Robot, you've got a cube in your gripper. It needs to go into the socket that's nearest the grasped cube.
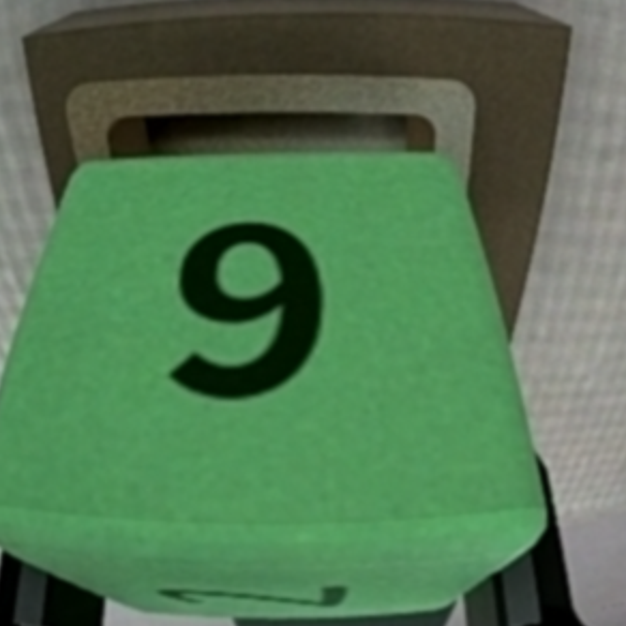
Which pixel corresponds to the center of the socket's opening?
[277, 252]

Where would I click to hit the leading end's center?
[275, 270]

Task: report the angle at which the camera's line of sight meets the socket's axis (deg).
32

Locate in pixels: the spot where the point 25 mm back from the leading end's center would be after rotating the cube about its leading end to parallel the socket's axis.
[272, 343]

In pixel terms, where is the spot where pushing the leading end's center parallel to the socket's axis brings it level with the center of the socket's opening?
[276, 233]

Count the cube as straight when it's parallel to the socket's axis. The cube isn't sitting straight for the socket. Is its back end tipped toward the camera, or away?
Away

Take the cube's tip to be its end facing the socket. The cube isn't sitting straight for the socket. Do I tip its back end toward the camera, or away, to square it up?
Toward

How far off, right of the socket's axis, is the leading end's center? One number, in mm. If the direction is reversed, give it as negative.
-0.3

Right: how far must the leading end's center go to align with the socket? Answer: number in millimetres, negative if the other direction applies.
+0.3

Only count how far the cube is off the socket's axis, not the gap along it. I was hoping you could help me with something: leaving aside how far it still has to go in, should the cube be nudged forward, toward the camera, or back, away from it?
back

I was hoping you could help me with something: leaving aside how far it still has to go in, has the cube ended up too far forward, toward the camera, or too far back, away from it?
forward

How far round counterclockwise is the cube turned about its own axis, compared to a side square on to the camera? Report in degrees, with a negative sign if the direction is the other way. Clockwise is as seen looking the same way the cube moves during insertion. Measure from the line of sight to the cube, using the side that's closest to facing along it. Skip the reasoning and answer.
+5

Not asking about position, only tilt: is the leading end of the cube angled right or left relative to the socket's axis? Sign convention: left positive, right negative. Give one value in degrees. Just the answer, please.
+1
